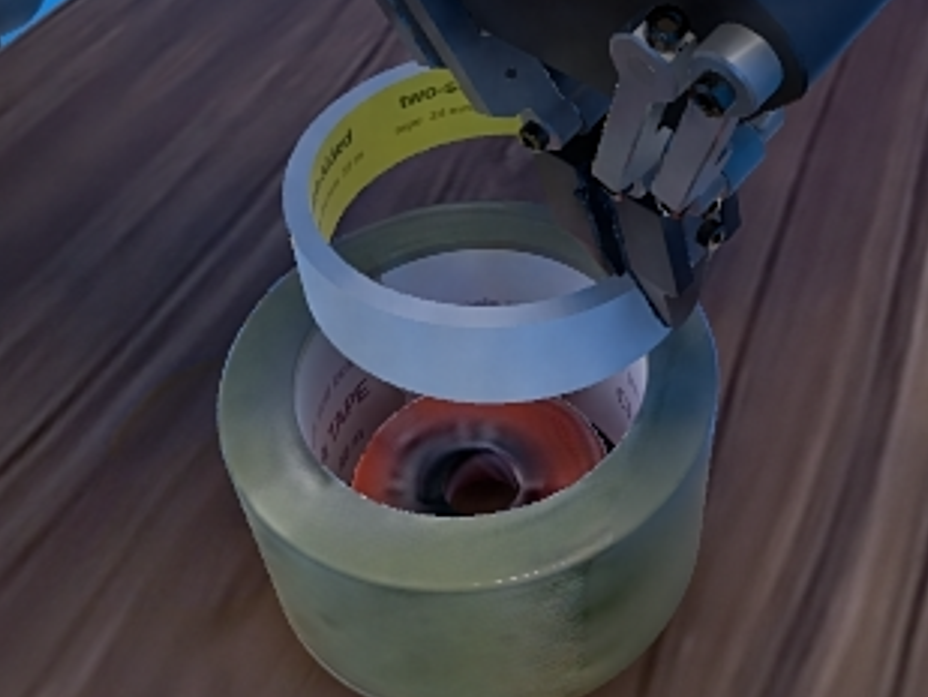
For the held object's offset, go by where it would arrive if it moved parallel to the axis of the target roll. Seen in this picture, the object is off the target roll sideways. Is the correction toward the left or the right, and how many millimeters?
Toward the left, 10.1 mm
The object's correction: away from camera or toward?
Toward the camera.
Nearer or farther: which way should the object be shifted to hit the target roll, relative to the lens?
Nearer
